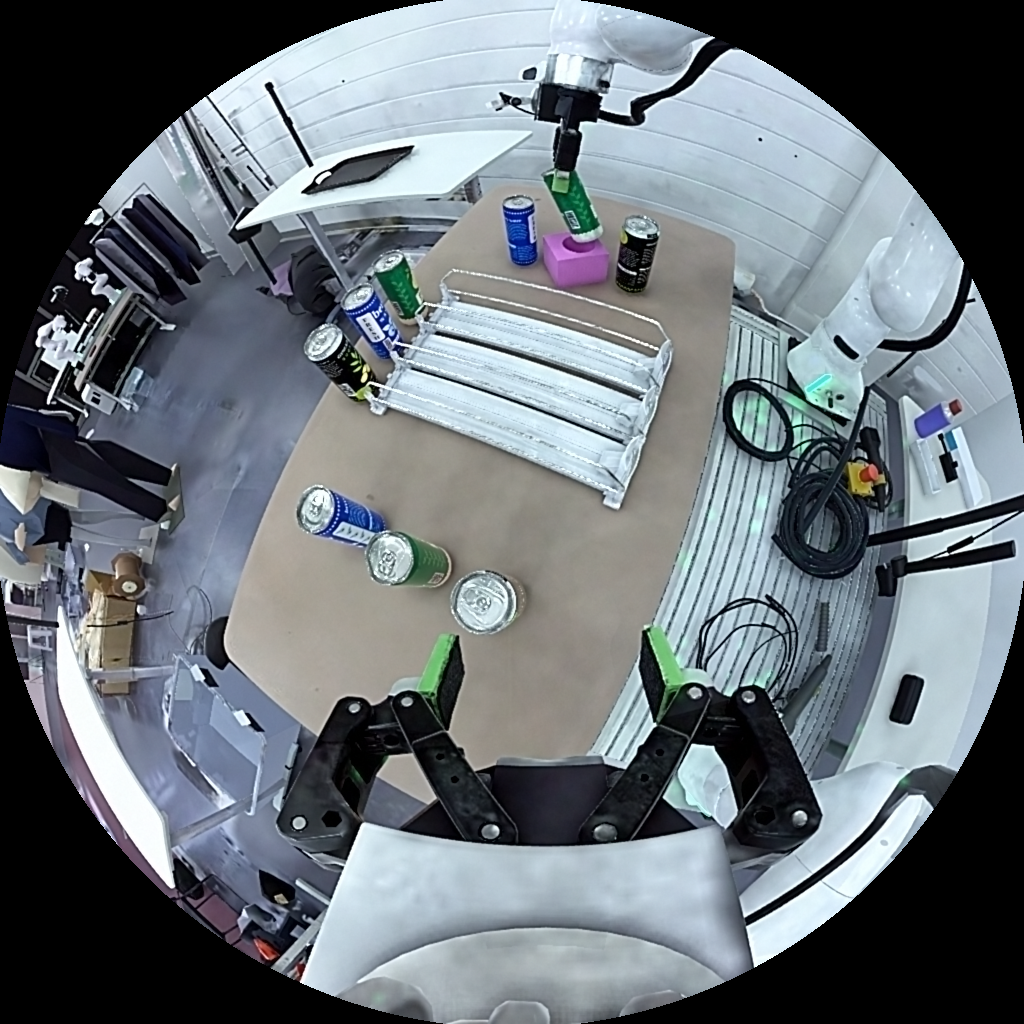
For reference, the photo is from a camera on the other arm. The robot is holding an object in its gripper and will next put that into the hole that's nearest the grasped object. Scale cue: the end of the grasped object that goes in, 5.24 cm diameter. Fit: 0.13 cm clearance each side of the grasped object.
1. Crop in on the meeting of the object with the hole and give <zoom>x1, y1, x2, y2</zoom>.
<zoom>540, 180, 650, 290</zoom>
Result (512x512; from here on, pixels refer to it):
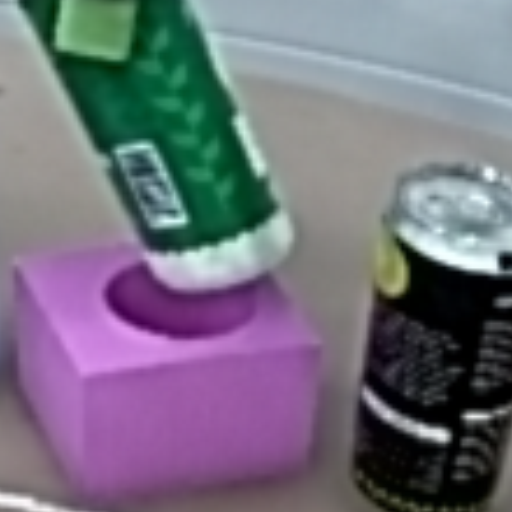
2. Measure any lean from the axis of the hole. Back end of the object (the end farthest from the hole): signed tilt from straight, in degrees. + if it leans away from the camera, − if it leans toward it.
11°
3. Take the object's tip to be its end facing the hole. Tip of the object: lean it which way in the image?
Left
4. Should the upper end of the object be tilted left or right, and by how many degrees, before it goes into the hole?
Right, 23 degrees
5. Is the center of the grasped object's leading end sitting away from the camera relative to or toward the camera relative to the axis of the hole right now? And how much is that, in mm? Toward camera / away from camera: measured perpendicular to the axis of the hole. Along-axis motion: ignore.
Can't tell exactly from this view: somewhere between 1.0 mm away and 15.0 mm away. A closer look or another angle would help.
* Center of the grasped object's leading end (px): (228, 264)
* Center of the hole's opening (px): (181, 297)
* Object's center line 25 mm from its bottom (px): (202, 206)
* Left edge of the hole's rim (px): (103, 292)
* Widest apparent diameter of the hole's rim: 155 px
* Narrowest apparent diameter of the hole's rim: 80 px
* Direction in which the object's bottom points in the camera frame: [0.46, 0.41, 0.79]
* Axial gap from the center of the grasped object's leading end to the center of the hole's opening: 12.0 mm
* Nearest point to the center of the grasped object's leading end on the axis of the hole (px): (181, 271)
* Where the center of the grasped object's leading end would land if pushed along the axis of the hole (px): (226, 289)
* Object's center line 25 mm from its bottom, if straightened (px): (231, 209)
